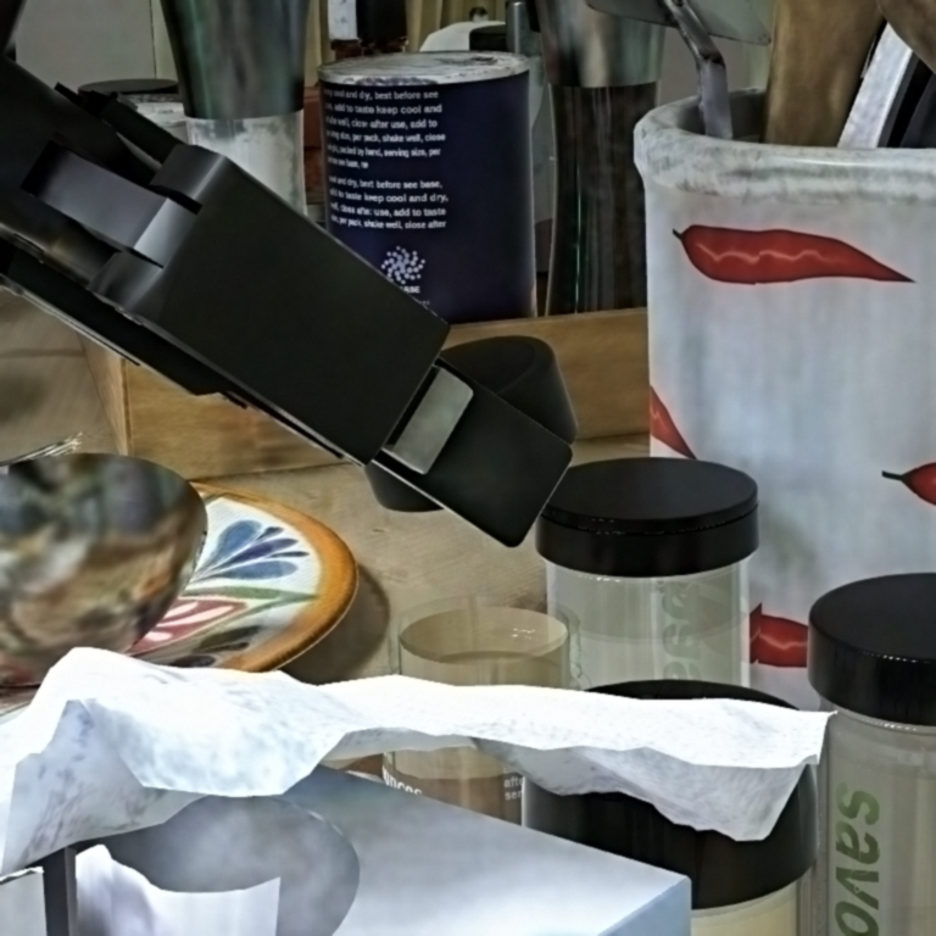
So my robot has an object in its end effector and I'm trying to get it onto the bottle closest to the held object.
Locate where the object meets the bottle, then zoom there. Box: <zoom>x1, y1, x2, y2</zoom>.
<zoom>340, 350, 700, 710</zoom>
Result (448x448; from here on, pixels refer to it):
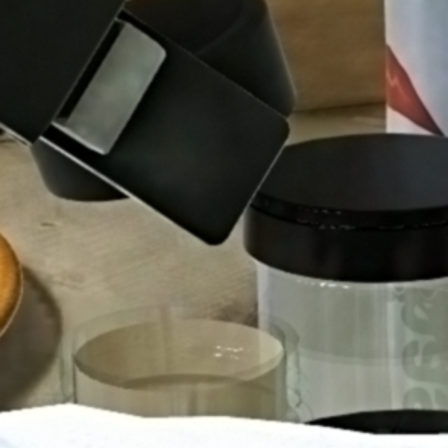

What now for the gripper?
Tilt the object's rear end 17 deg right and 6 deg farther from the camera, pivoting on its lower end. Then guide it straight on.

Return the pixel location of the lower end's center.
(169, 137)

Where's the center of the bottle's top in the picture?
(178, 342)

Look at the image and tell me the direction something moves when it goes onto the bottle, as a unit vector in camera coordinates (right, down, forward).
[0.04, 0.96, 0.28]

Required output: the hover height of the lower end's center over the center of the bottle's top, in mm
33.1

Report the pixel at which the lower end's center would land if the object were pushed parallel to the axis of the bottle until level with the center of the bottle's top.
(177, 342)
